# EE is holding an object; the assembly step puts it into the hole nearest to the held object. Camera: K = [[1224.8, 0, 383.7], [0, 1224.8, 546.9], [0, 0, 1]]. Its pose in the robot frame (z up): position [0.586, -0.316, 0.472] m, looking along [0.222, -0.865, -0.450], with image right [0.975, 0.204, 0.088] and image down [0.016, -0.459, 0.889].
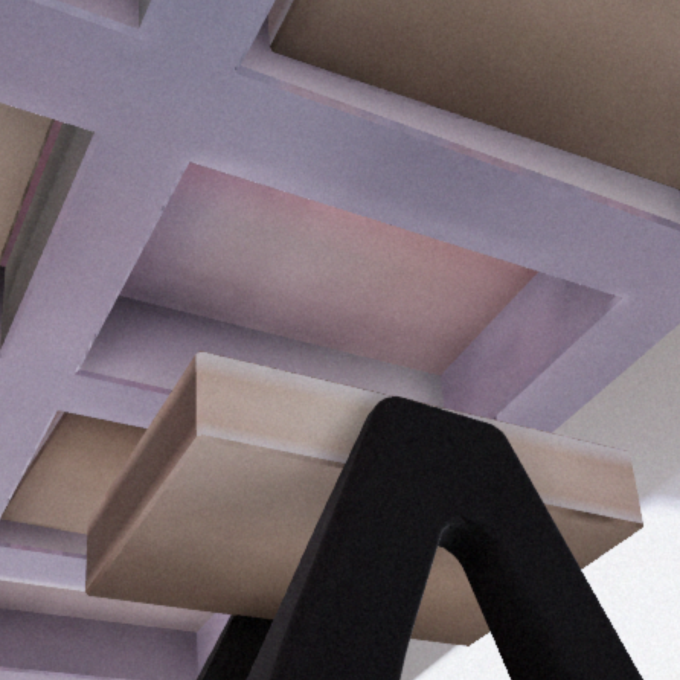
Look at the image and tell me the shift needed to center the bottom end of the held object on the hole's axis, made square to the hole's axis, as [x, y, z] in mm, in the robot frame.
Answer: [0.8, -1.9, 0.0]

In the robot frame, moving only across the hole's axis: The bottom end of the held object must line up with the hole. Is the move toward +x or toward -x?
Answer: +x

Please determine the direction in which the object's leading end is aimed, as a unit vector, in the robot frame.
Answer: [0.01, 0.02, -1.00]

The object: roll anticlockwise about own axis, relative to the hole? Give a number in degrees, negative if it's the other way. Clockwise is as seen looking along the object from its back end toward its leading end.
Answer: +0.6

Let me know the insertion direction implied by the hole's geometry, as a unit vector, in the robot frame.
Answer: [0.00, 0.00, -1.00]

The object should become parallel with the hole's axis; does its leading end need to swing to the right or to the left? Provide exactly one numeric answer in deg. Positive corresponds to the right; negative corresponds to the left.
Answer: -0.9

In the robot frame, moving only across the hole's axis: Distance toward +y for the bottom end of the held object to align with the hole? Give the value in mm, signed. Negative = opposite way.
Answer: -1.9

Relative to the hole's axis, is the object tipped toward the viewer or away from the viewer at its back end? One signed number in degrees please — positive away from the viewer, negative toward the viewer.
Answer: +0.7

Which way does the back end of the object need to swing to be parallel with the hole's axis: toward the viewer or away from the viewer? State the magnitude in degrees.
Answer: 0.7° toward

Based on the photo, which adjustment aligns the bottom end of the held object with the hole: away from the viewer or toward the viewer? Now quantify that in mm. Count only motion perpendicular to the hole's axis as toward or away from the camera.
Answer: 2.0 mm away
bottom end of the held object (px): [354, 485]
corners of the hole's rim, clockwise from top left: [188, 161], [619, 295], [451, 454], [76, 373]
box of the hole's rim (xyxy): [76, 161, 619, 454]
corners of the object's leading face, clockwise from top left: [197, 347], [632, 449], [462, 580], [86, 519]
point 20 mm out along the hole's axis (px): [356, 471]
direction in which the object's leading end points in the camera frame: [-0.07, -0.90, 0.44]
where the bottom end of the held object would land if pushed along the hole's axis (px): [340, 325]
